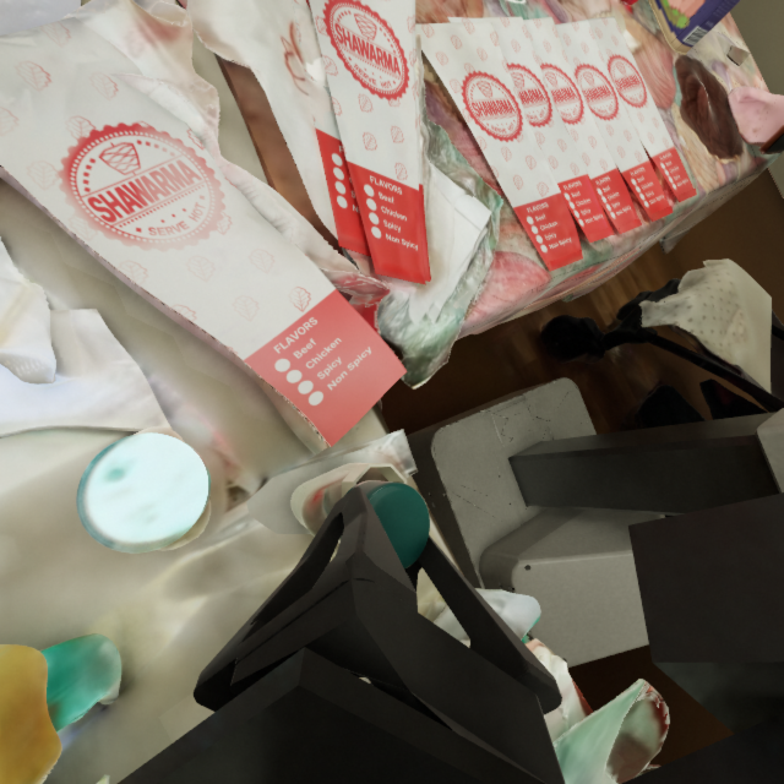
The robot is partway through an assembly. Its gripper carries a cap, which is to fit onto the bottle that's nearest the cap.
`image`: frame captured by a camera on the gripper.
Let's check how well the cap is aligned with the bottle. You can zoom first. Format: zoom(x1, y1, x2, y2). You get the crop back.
zoom(300, 420, 480, 600)
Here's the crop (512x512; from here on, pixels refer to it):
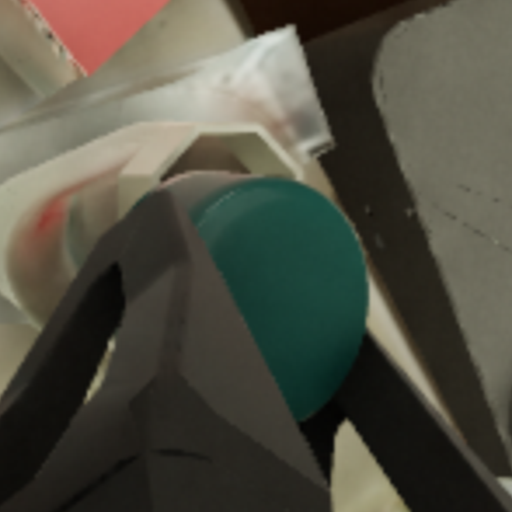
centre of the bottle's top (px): (230, 208)
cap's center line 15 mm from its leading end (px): (250, 297)
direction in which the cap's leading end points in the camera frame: [-0.52, 0.14, 0.84]
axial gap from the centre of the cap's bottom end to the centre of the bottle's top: 5 mm
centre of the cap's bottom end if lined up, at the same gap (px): (241, 209)
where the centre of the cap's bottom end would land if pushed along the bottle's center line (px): (191, 282)
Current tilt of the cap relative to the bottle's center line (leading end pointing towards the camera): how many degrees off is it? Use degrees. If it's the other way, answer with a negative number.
7
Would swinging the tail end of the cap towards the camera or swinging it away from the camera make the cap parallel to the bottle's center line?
towards
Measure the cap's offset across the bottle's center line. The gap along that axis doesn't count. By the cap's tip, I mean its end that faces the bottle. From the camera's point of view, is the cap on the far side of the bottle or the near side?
The near side
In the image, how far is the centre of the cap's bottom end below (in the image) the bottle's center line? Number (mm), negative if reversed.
12
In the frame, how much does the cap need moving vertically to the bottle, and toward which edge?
12 mm, toward the top edge
